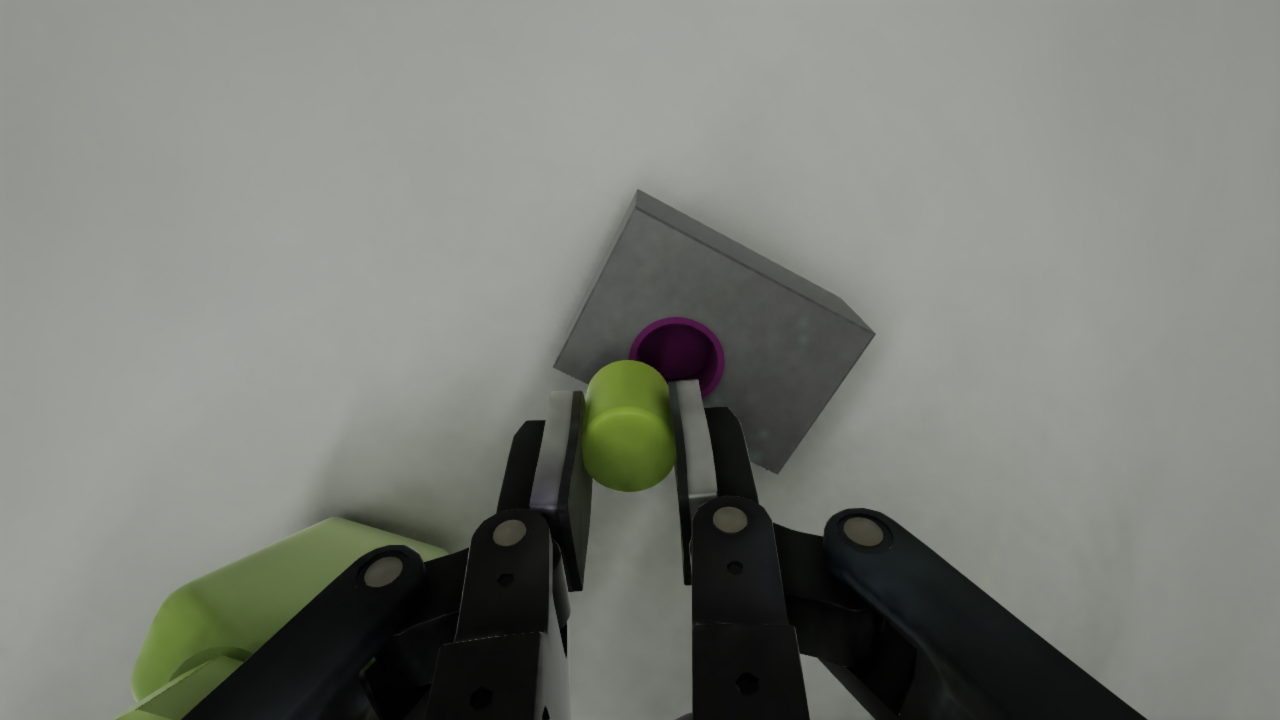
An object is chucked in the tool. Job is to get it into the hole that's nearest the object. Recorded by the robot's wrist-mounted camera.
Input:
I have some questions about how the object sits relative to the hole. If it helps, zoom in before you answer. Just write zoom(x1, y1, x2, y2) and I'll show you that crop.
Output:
zoom(490, 240, 820, 570)
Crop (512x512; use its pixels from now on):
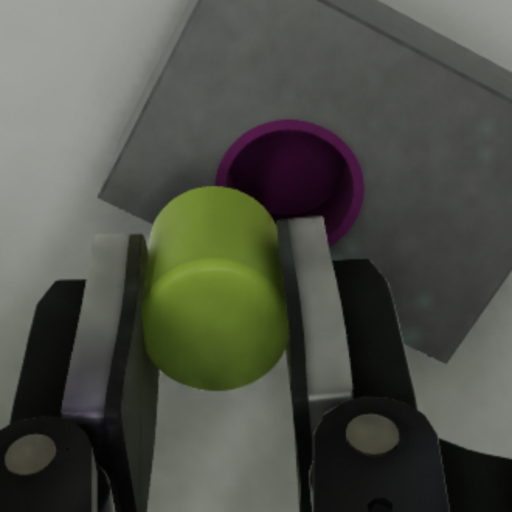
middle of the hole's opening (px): [289, 190]
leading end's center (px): [215, 245]
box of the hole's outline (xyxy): [225, 129, 353, 248]
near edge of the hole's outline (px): [289, 129]
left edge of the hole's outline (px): [224, 191]
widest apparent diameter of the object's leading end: 131 px
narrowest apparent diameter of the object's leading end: 117 px
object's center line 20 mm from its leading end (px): [210, 312]
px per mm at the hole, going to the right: 6.0
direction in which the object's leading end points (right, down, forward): [0.01, -0.38, 0.92]
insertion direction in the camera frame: [0.01, -0.37, 0.93]
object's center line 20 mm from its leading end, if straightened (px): [210, 310]
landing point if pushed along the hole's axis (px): [218, 195]

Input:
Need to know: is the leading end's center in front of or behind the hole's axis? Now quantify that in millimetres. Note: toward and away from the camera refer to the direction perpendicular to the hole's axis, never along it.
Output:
behind, 0.8 mm

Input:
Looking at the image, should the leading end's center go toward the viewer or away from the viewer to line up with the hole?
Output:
toward

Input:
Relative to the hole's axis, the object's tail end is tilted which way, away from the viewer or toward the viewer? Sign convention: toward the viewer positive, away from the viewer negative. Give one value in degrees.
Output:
-1.0
